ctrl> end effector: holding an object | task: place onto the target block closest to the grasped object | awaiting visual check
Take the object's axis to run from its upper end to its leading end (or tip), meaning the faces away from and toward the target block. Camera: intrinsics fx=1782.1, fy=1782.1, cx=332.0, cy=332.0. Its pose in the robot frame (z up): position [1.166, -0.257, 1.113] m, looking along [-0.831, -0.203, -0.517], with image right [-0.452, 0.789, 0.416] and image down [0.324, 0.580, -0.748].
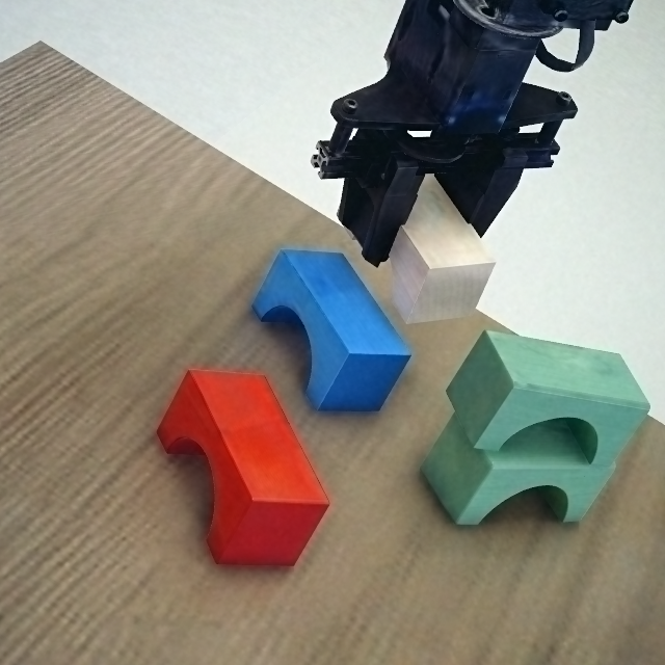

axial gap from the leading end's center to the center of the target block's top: 10 mm
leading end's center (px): [403, 264]
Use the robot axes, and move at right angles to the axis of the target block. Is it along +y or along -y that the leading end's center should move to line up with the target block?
-y
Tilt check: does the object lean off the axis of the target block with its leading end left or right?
right
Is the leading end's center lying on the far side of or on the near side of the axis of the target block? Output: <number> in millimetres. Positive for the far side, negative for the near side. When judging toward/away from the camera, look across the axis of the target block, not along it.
+28
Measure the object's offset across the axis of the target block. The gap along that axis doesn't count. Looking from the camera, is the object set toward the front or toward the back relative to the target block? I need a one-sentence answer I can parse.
It is set toward the back.
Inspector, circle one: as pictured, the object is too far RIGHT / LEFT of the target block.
Right
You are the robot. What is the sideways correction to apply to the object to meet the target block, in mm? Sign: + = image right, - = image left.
-12 mm
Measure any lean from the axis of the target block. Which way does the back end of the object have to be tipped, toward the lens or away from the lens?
Away from the lens
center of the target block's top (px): [345, 300]
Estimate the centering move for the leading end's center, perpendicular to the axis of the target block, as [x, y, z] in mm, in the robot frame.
[30.3, -5.5, 0.0]
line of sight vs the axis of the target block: 60.0°
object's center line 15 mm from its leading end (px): [415, 235]
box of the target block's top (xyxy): [279, 246, 414, 355]
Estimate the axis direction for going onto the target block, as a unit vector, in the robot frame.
[0.00, 0.00, -1.00]
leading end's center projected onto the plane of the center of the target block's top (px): [392, 284]
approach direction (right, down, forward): [-0.42, 0.75, 0.52]
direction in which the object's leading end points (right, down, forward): [-0.28, 0.71, 0.65]
